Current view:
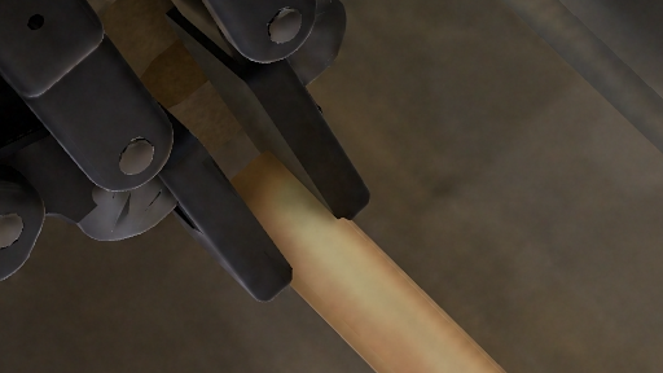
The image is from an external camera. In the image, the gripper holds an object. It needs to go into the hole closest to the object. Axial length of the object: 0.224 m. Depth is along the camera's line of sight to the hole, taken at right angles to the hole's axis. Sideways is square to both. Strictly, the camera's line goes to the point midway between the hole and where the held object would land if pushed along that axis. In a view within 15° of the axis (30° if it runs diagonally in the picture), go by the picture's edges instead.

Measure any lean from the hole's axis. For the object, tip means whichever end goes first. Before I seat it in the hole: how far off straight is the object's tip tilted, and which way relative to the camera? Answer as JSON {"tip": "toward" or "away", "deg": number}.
{"tip": "toward", "deg": 15}
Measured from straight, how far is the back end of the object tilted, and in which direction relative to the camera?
15°, away from the camera
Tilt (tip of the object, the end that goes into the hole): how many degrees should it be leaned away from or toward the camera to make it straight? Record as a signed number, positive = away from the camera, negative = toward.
15°
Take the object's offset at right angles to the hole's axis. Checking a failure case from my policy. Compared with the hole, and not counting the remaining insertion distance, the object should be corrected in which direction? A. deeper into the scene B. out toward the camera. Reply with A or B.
B
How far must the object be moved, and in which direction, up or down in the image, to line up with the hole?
5.1 mm up
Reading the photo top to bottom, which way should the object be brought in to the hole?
Toward the top
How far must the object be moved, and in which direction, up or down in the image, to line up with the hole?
5.1 mm up
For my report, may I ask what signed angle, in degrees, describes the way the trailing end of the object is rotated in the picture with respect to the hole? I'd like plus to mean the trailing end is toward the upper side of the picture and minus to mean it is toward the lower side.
-2°
